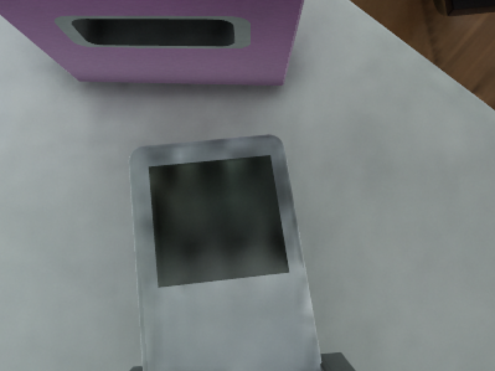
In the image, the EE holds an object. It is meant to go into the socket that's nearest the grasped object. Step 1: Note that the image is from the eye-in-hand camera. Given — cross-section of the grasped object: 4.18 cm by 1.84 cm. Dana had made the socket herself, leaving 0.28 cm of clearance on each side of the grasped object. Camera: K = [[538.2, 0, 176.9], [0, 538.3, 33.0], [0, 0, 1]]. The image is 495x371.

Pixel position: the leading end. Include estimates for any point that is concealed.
[203, 143]
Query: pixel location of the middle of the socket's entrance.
[155, 33]
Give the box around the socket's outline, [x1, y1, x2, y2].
[66, 18, 235, 46]
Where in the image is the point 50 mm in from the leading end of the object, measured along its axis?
[228, 349]
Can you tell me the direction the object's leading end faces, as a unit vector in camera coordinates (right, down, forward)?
[-0.10, -0.93, 0.36]
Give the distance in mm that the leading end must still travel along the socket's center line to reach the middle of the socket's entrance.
32.2 mm
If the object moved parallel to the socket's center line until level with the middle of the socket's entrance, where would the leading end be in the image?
[207, 33]
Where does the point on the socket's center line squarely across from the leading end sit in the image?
[147, 141]
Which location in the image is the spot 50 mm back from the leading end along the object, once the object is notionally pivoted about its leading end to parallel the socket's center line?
[196, 349]
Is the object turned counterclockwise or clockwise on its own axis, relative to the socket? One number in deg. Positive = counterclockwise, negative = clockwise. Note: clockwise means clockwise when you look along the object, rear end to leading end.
-10
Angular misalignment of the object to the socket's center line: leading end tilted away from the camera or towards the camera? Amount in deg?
Away, 2 deg
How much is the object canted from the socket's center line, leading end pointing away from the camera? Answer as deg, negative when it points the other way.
+2
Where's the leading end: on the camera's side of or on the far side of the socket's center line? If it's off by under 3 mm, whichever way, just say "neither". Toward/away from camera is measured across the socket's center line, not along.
neither
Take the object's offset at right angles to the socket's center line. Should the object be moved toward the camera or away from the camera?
away from the camera
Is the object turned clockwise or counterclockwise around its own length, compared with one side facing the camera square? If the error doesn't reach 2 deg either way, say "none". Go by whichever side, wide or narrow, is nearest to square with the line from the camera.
Clockwise
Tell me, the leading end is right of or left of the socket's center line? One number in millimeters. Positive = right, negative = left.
+15.7
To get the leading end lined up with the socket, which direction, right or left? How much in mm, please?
Left, 15.7 mm
